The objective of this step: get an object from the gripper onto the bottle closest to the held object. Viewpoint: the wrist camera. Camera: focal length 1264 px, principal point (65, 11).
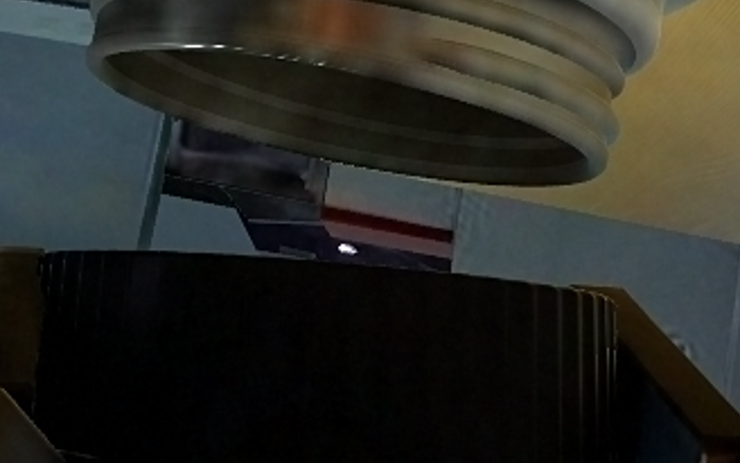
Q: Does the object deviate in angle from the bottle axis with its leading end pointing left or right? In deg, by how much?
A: left, 9°
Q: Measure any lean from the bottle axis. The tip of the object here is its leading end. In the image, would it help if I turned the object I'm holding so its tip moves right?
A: Yes
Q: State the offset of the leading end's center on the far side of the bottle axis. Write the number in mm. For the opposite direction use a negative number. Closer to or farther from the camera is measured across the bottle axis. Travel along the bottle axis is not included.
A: 15.6
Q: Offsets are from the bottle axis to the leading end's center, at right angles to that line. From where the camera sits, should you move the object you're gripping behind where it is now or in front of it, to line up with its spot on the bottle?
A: In front
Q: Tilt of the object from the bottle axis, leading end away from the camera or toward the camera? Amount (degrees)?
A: 0°
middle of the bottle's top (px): (331, 123)
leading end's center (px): (313, 277)
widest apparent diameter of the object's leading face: 580 px
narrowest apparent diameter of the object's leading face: 32 px
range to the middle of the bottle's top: 14.7 cm
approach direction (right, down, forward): [0.23, -0.95, 0.21]
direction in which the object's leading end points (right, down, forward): [0.09, -0.97, 0.24]
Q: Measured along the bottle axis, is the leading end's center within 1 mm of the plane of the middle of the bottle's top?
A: no
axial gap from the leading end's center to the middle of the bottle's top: 16.4 mm
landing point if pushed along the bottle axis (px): (338, 147)
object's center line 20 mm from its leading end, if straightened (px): (280, 445)
